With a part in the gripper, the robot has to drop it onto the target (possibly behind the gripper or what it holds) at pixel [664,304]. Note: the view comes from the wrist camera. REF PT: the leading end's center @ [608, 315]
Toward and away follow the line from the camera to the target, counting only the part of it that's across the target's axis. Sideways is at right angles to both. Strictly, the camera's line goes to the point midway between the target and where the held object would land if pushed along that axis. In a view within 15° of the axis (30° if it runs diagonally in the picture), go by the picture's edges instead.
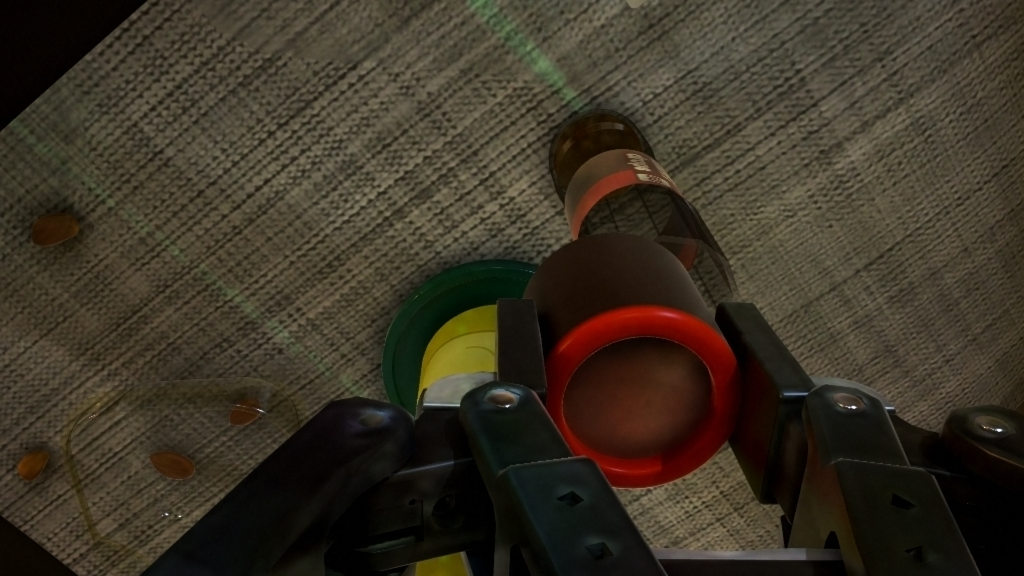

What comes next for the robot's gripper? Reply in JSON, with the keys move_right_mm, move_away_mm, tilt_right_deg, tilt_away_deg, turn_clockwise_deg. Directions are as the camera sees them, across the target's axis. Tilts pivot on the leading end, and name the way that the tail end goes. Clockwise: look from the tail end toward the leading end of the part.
{"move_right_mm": 12.3, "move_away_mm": 4.7, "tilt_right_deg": 0, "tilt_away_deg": 1, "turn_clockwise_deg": 0}
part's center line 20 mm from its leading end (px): [621, 361]
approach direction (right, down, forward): [-0.03, -0.44, 0.90]
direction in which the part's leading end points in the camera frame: [-0.02, -0.42, 0.91]
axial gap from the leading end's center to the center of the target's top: 5.2 mm
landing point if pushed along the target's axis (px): [605, 304]
